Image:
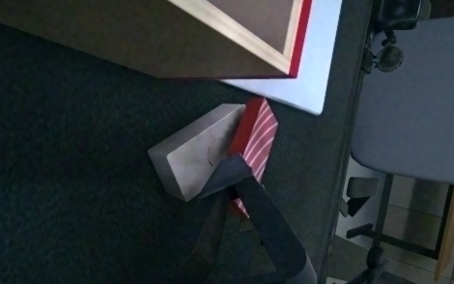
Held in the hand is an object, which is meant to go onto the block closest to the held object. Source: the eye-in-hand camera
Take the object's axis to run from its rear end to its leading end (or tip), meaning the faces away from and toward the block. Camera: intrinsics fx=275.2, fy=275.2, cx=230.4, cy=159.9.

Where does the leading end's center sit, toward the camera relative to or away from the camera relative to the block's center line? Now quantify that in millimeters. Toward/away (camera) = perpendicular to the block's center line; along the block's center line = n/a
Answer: away, 3.1 mm

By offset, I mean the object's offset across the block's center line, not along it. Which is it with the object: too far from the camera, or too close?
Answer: Too far from the camera, 3.1 mm.

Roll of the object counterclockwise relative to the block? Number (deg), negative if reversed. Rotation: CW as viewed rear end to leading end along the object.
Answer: 20

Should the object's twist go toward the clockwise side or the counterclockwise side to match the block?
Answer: clockwise

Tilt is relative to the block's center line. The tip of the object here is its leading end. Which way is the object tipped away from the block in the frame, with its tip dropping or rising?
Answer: dropping

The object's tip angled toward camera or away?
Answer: toward

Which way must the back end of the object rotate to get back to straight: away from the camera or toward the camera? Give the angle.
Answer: Toward the camera, 10°

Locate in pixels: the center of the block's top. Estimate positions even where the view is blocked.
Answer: x=218, y=151

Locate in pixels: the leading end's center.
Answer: x=241, y=153

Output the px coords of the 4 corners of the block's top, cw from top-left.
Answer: x=165, y=153, x=245, y=103, x=257, y=149, x=187, y=205

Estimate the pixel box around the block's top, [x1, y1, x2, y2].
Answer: [165, 103, 257, 205]

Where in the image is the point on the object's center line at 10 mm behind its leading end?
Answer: x=256, y=152

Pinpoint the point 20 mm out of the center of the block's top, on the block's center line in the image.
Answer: x=240, y=156

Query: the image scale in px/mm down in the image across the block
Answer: 1.5

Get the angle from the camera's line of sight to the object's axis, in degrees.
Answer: 60 degrees

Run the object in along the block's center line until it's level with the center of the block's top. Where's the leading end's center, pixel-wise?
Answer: x=222, y=149

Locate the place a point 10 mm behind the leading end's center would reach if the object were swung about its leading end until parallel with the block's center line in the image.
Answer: x=254, y=155

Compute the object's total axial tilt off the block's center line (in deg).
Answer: 17 degrees
